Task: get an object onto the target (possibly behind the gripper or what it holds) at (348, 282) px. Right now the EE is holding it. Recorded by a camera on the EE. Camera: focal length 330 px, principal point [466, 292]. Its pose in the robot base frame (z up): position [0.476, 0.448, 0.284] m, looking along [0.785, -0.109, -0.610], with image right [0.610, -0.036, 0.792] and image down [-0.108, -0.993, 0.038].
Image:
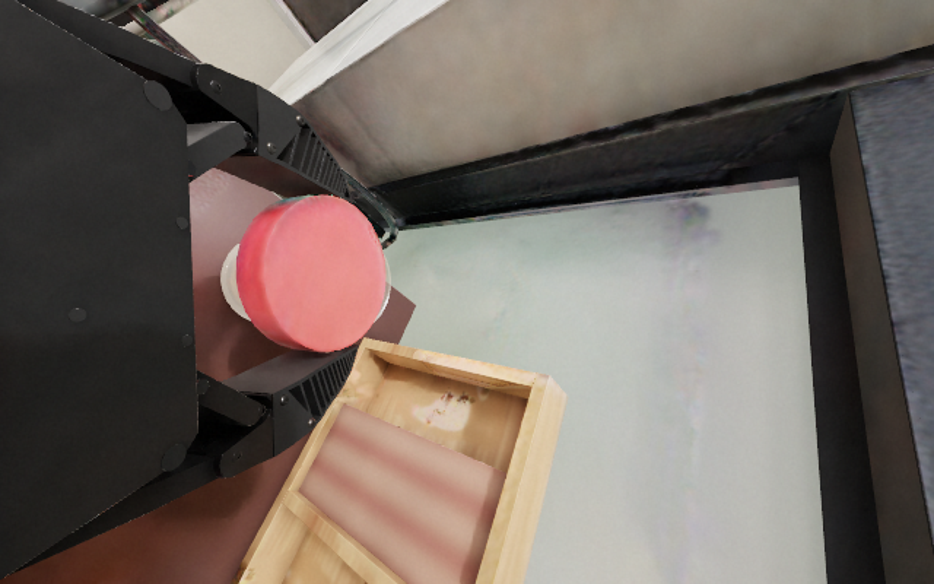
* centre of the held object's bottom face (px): [313, 274]
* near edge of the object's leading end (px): [235, 271]
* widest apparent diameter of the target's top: 108 px
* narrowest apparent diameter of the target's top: 97 px
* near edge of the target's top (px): [293, 281]
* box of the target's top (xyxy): [293, 227, 390, 335]
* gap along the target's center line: 0.020 m
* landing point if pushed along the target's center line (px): [293, 274]
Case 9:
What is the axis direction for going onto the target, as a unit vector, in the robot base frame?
[0.00, 0.00, -1.00]
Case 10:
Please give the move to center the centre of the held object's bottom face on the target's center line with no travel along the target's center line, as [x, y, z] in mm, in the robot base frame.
[31.5, -6.9, 0.0]
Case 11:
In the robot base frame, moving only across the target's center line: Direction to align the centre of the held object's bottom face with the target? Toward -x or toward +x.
+x
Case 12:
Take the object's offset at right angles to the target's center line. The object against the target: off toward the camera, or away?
toward the camera
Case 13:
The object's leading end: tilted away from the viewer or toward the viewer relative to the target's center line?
toward
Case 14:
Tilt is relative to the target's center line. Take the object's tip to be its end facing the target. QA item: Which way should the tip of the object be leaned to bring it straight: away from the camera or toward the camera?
The tip should be leaned 13.5° away from the camera.
